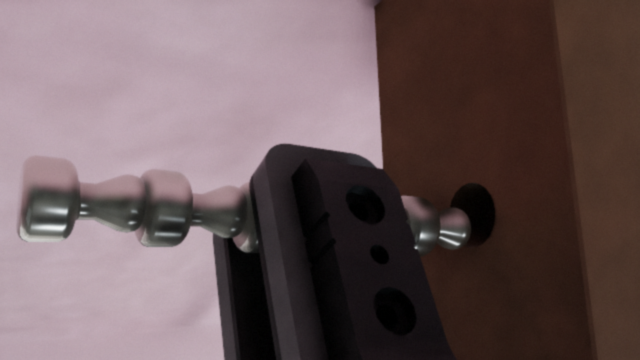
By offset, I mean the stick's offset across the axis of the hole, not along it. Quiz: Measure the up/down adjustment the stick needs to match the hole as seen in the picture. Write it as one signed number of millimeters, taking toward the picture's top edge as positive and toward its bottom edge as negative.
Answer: +3 mm

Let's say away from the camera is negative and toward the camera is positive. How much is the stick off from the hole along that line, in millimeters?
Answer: +2 mm

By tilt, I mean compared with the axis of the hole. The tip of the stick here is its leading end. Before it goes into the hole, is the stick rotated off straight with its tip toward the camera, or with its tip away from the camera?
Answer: It's rotated with its tip away from the camera.

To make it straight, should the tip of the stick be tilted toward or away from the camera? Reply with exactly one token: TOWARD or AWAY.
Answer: TOWARD

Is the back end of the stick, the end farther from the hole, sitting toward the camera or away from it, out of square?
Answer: Toward the camera
